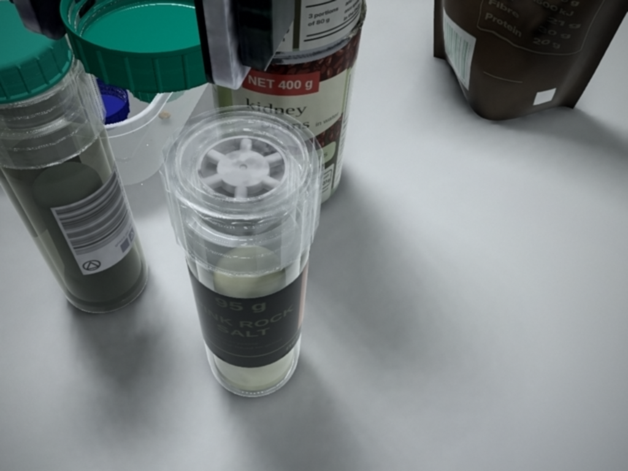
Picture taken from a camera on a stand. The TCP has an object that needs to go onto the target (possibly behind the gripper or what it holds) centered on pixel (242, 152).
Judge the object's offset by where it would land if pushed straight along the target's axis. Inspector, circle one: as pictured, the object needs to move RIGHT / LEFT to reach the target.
Right
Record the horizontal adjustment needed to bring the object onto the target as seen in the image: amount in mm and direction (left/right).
17 mm right
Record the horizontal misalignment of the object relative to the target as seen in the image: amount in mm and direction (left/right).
17 mm left
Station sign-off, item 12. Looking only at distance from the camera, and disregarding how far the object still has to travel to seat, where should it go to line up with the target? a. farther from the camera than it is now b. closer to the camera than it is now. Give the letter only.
b
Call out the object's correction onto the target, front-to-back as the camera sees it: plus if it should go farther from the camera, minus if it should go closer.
-7 mm
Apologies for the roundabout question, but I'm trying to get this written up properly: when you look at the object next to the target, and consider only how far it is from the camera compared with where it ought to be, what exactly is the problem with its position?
It's too far from the camera
